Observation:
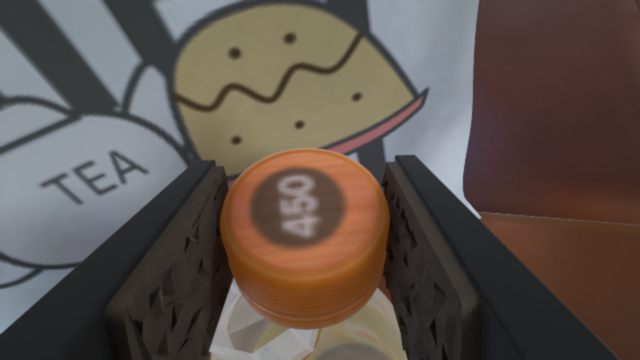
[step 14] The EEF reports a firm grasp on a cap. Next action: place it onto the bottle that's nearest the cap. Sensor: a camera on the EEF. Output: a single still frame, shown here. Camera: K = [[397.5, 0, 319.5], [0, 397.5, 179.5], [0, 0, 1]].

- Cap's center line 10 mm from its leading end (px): (306, 230)
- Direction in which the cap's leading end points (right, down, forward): [0.02, 0.64, 0.76]
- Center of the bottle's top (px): (250, 297)
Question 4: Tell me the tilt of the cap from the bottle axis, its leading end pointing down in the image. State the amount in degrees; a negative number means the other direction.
3
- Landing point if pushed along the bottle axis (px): (312, 264)
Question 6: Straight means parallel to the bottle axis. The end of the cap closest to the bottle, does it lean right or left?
It leans left.
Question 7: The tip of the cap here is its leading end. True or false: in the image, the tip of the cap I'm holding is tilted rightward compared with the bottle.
False
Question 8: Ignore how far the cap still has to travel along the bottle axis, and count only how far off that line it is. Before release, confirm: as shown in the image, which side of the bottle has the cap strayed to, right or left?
Right
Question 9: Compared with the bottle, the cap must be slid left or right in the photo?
Left
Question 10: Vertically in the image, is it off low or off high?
High
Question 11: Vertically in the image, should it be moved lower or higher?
Lower
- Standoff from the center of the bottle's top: 0.40 cm
